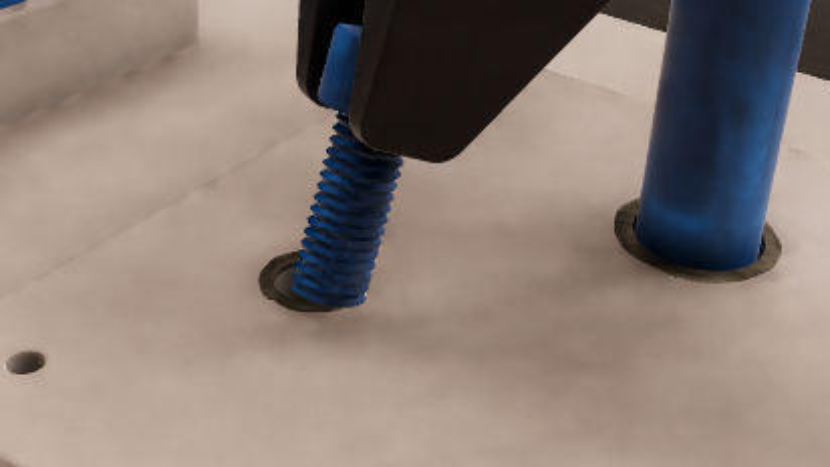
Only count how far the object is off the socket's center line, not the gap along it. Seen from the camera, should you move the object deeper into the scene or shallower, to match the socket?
Deeper

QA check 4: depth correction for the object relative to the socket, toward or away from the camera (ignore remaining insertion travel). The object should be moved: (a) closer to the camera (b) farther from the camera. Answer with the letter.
b

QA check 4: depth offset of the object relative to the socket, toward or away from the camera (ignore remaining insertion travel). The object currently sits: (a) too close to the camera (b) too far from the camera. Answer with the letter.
a

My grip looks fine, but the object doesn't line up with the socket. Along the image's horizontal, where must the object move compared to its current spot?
To the left of it.

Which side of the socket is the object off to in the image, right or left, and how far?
Right, 1 mm

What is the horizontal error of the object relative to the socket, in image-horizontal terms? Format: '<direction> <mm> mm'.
right 1 mm

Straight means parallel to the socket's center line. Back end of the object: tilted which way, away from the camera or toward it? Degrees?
Away from the camera, 16°

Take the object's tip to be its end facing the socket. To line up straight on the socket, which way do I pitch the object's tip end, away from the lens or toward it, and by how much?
Away from the lens, 16°

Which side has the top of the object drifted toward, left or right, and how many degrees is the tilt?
Right, 12°

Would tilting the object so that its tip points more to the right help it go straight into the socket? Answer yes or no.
yes

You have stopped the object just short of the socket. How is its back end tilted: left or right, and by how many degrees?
Right, 12°
